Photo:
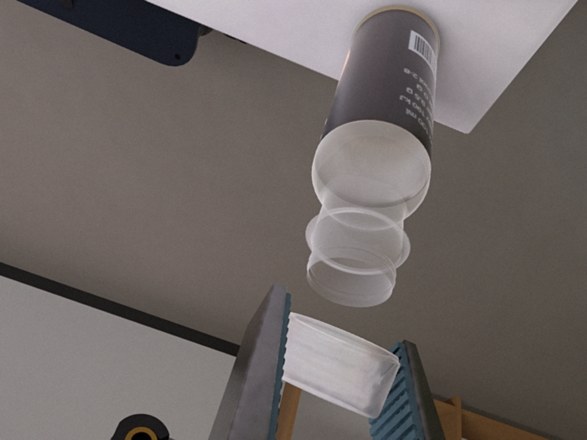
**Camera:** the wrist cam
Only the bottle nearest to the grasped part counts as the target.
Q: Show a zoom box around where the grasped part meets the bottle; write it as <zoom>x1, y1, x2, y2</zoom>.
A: <zoom>250, 200, 460, 410</zoom>
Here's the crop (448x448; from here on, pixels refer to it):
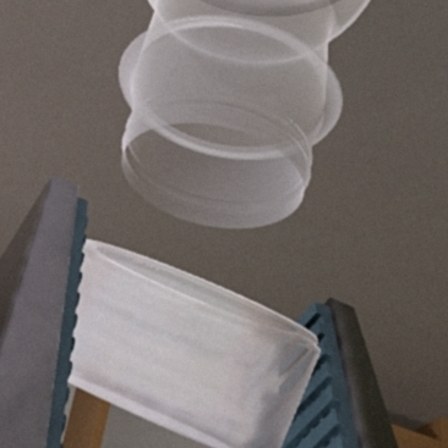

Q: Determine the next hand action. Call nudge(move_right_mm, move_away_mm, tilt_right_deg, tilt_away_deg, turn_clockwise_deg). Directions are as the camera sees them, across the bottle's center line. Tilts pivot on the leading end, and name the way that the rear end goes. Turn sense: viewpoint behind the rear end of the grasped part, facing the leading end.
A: nudge(-0.5, -0.1, 10, -21, 0)
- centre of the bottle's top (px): (213, 164)
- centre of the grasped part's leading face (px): (194, 289)
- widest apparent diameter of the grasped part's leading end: 270 px
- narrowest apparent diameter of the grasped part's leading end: 24 px
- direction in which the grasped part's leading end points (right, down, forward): [0.38, -0.88, 0.28]

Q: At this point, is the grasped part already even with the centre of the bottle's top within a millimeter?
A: no
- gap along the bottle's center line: 24.2 mm
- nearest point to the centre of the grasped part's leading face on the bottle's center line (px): (191, 288)
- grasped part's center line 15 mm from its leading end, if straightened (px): (178, 379)
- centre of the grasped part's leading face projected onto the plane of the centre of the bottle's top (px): (216, 165)
